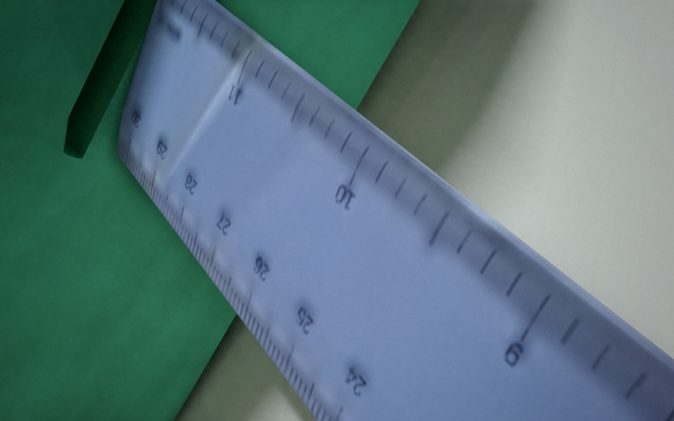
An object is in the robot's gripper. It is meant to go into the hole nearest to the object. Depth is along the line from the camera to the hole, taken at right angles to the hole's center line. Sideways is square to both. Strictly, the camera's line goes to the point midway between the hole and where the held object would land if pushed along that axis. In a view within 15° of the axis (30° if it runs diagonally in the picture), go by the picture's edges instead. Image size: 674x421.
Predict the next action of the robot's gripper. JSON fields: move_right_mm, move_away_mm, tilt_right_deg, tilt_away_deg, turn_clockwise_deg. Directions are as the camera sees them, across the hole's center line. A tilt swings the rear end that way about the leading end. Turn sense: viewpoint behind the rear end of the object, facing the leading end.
{"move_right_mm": -2.5, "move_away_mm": -2.5, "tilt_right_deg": 1, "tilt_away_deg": 1, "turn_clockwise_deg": 11}
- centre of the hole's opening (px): (113, 60)
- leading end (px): (140, 65)
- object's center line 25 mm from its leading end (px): (209, 138)
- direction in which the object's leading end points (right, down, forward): [-0.51, -0.53, 0.67]
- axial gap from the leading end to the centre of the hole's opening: 2 mm
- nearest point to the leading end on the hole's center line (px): (118, 66)
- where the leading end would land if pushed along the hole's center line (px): (134, 59)
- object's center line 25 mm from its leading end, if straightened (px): (212, 137)
